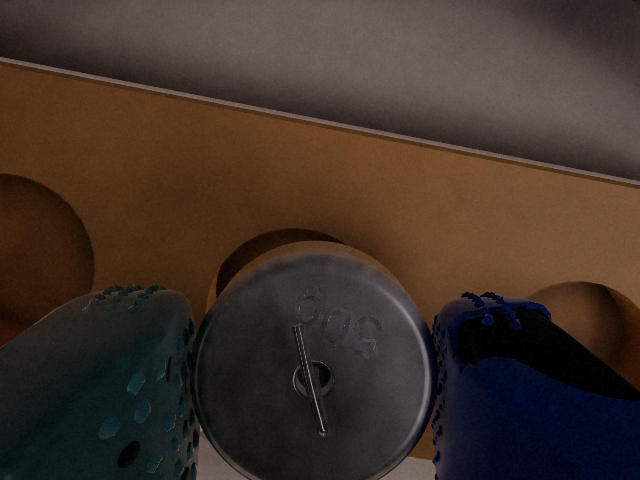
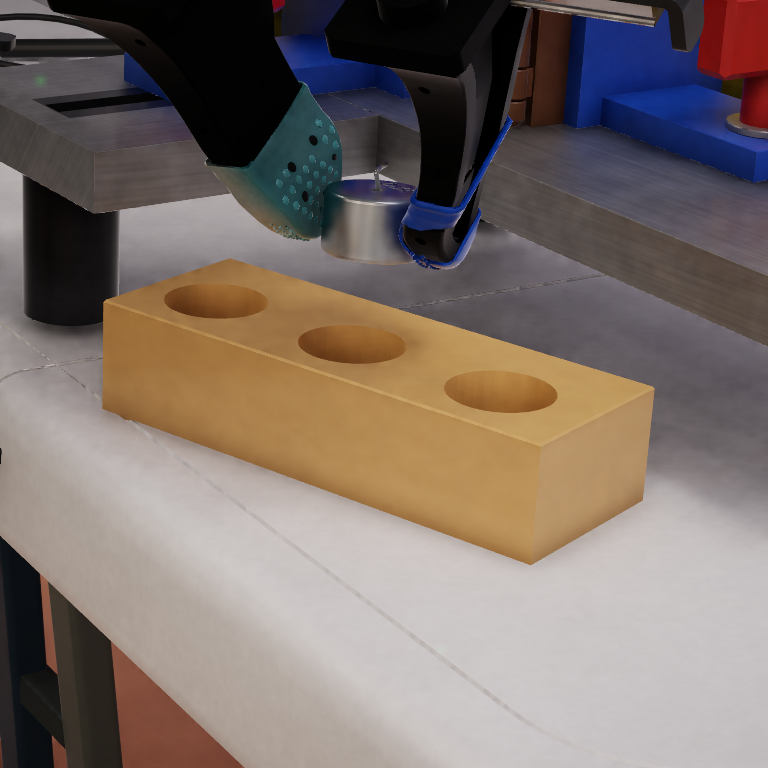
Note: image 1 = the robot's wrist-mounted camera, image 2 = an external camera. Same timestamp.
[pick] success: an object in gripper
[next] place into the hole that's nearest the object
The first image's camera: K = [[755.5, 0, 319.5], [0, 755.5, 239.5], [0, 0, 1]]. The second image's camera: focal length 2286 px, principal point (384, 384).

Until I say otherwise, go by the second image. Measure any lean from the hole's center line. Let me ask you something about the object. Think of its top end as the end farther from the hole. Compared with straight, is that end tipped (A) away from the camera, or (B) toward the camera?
A
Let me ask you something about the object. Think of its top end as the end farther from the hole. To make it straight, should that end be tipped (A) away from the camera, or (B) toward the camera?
B
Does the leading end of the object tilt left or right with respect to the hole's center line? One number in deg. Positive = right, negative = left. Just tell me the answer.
-1
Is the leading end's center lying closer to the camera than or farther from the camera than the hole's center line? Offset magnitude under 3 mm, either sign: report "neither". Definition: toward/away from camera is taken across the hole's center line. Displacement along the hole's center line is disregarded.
neither
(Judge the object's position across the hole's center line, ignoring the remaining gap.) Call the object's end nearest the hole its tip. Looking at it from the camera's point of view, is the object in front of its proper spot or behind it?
behind
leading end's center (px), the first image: (314, 344)
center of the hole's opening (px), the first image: (294, 314)
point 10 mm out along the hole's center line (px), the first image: (293, 335)
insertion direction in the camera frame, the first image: [-0.02, -0.18, 0.98]
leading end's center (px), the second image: (373, 252)
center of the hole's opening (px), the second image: (352, 344)
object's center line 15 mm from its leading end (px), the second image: (378, 189)
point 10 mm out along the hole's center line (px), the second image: (354, 303)
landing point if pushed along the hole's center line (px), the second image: (368, 342)
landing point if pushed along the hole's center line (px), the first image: (312, 295)
